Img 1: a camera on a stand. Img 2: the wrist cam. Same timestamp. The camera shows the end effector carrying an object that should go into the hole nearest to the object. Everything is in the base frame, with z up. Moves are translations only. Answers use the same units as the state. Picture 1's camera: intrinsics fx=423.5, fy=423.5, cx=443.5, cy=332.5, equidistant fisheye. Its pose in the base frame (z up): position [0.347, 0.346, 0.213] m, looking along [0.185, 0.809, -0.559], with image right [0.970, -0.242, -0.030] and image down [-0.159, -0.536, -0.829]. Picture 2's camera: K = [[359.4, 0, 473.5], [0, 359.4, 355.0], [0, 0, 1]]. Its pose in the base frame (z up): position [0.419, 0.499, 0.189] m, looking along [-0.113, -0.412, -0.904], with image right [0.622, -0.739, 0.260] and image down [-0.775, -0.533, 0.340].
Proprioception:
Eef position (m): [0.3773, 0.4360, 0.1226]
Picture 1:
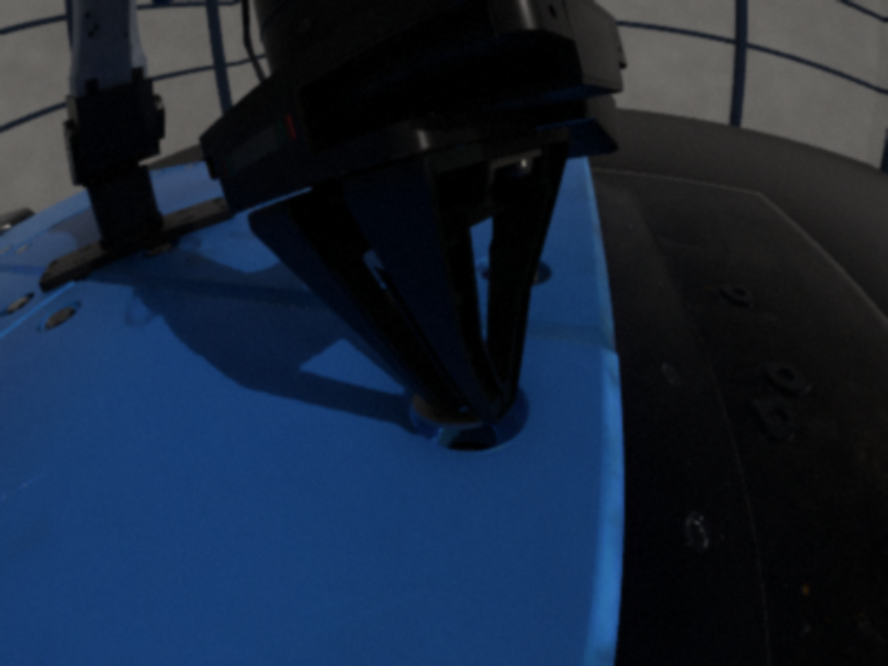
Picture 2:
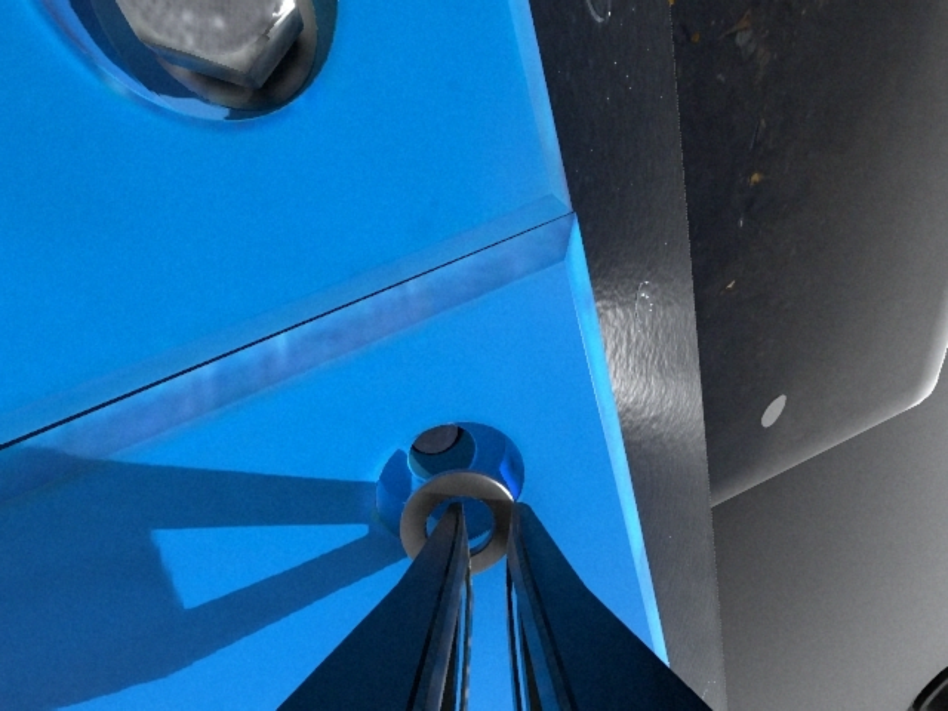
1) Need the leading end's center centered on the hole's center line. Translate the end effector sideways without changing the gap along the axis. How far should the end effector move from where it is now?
[0.0042, 0.0039, 0.0000]
